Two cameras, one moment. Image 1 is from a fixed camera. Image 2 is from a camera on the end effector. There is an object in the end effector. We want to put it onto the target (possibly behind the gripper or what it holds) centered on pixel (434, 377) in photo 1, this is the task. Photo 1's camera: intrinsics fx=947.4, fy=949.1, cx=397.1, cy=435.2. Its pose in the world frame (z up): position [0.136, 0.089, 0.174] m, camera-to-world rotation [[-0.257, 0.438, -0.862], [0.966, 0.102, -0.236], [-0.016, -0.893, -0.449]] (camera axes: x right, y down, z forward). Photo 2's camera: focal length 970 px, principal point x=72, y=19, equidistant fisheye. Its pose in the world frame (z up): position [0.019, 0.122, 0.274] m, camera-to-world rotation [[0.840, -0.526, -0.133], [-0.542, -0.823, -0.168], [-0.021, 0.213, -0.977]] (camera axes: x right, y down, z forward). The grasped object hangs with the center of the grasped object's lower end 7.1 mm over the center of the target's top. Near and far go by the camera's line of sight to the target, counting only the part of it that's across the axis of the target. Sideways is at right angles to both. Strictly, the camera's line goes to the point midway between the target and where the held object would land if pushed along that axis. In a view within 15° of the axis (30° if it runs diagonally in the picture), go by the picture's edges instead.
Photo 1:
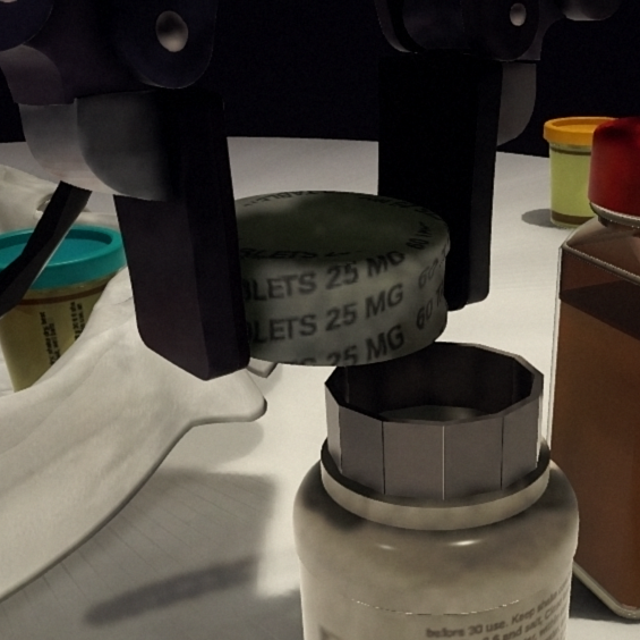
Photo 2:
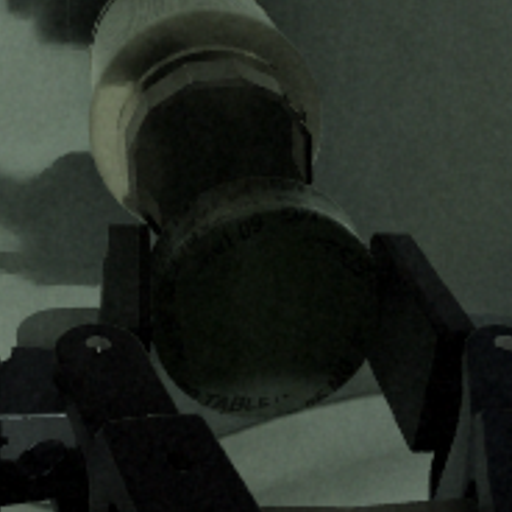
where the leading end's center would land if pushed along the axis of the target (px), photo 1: x=326, y=356
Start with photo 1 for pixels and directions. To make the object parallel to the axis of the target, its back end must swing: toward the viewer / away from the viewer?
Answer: away
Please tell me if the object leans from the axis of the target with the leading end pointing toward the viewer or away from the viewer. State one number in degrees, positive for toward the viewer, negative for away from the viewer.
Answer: -2
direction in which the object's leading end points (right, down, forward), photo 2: [0.03, -0.15, 0.99]
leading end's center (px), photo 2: x=256, y=282
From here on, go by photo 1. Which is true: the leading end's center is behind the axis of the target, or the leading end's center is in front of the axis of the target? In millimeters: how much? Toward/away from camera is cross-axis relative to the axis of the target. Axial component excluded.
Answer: behind, 10.0 mm
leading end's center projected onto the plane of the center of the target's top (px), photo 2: x=250, y=264
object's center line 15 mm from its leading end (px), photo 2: x=270, y=320
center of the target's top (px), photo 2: x=221, y=169
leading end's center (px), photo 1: x=323, y=314
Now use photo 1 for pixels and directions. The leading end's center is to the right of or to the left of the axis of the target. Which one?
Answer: left
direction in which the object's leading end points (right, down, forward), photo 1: [-0.03, 0.88, 0.48]
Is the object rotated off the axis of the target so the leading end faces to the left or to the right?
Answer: left
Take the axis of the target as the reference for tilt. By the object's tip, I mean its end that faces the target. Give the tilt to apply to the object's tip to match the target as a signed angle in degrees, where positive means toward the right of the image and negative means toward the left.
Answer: +3°
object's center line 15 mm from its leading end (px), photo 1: x=323, y=221
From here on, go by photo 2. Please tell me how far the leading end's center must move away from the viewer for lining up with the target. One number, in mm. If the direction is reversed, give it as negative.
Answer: -19.8
